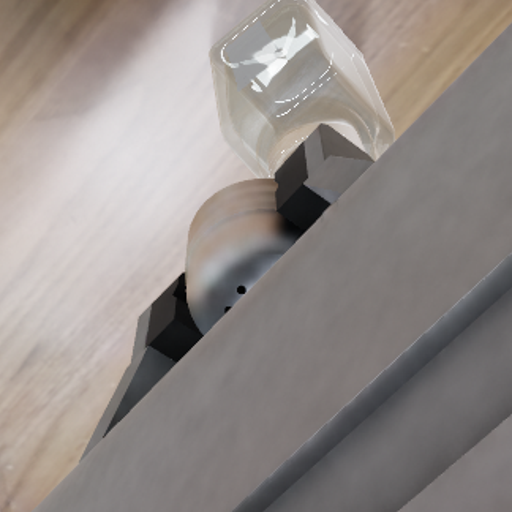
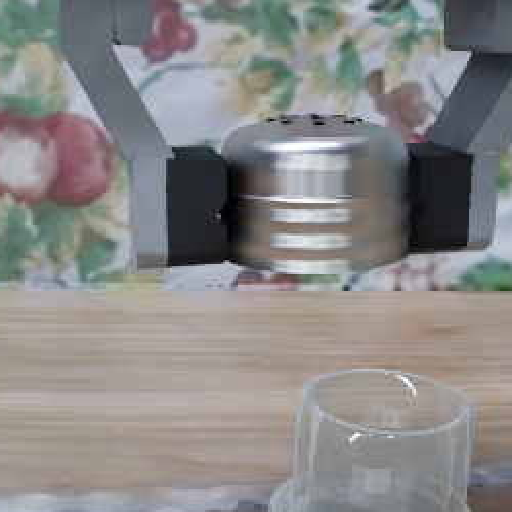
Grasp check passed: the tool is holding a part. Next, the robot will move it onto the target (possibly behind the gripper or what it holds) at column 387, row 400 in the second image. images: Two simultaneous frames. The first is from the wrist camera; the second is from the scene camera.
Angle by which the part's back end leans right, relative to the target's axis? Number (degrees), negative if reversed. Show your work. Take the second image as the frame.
Leading end at (314, 248)
20 mm back along its center line: (314, 130)
If it were straight, that would be at (324, 130)
The difference has a component of 9.3 px left
At about 6.04 px/mm, that's 9.3 / 6.04 = 1.5 mm
Its back end leans asin(1.5 / 20) = 4° that way, so its leading end points right
Answer: -4
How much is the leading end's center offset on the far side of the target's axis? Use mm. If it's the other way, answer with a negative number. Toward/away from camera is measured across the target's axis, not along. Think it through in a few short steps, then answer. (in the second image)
The second image: leading end at (314, 248), target at (387, 400)
The first image: leading end at (263, 243), target at (324, 185)
Let g be the gap along the axis, d the offset away from the second image's camera, and s the offset to the right in the second image
s ≈ -14.5 mm
In the second image it looks 24.1 mm out along the axis: 0.93 g + 0.37 d + 0.02 s = 24.1
In the first image it looks 8.3 mm out along the axis: 0.49 g - 0.84 d - 0.24 s = 8.3
Solving: g = 23.1 mm, d = 7.8 mm
Answer: 7.8
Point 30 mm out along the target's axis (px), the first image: (344, 254)
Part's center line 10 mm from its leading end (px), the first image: (264, 273)
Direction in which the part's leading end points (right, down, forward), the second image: [-0.03, 0.96, 0.26]
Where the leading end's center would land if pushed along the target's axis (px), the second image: (304, 376)
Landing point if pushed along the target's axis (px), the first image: (256, 191)
